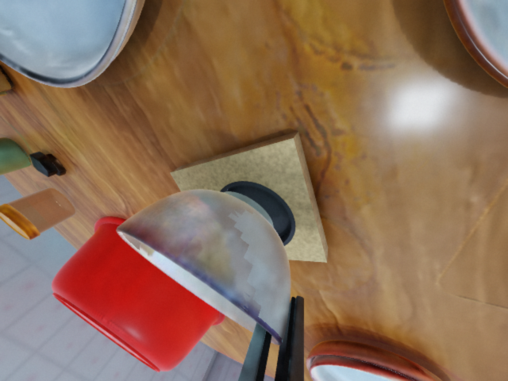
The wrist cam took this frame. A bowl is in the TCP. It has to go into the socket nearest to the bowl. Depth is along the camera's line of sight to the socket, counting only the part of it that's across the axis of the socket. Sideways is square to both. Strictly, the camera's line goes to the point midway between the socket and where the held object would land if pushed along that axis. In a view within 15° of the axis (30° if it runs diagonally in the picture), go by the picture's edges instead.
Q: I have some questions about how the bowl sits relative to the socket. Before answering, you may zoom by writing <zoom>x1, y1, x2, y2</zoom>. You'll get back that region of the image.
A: <zoom>90, 50, 380, 340</zoom>
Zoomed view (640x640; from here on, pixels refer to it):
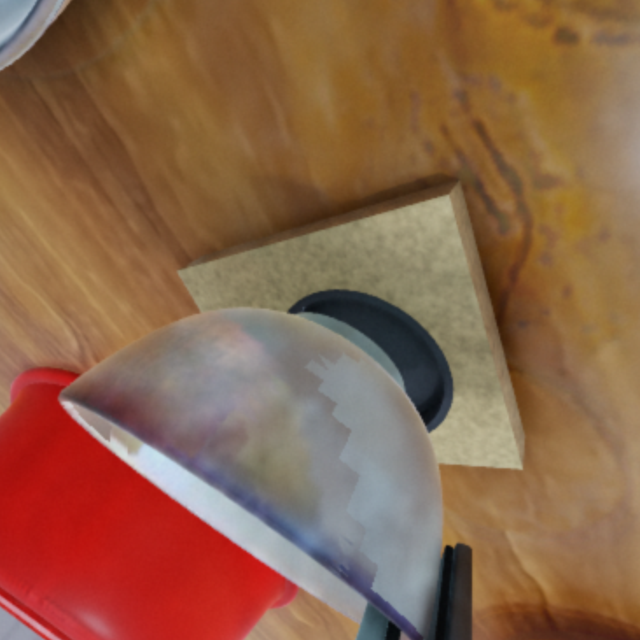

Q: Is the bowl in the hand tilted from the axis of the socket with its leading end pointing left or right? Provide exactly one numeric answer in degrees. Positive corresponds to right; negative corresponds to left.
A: 1

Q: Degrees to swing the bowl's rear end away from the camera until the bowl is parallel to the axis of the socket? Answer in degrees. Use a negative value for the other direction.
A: -14

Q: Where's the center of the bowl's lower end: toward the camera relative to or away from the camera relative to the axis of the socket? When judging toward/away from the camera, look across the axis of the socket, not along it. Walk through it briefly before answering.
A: Leading end at [340, 365], socket at [359, 373]
Gap along the axis ≈ 26.9 mm
Pushed straight in, it lands at [365, 327]
Its miss has a component of 41.8 px toward the camera
Scale that way ≈ 1.57 px/mm
Offset = 41.8 / 1.57 = 26.6 mm
So: Toward

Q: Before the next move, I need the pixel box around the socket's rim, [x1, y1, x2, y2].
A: [285, 298, 444, 435]

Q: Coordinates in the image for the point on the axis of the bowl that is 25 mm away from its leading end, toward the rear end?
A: [304, 419]

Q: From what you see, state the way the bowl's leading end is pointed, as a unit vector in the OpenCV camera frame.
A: [0.47, -0.65, 0.60]
